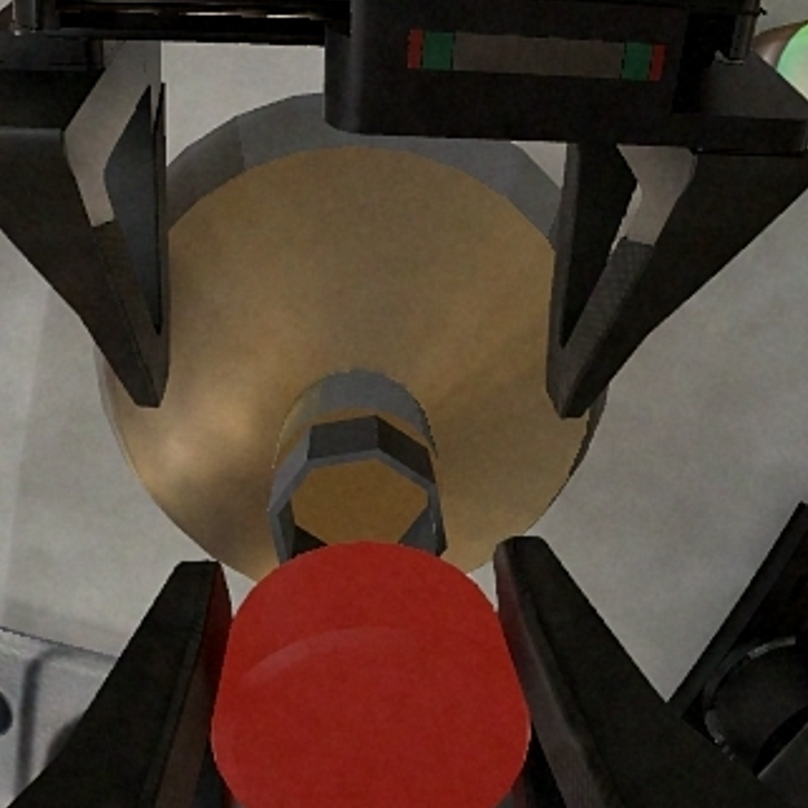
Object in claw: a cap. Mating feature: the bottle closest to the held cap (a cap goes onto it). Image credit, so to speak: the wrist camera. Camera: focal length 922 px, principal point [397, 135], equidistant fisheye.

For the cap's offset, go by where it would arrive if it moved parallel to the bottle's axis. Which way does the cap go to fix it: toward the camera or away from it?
Toward the camera, 3 mm.
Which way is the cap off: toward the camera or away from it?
Away from the camera, 3 mm.
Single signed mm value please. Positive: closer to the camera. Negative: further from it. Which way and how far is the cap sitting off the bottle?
-3
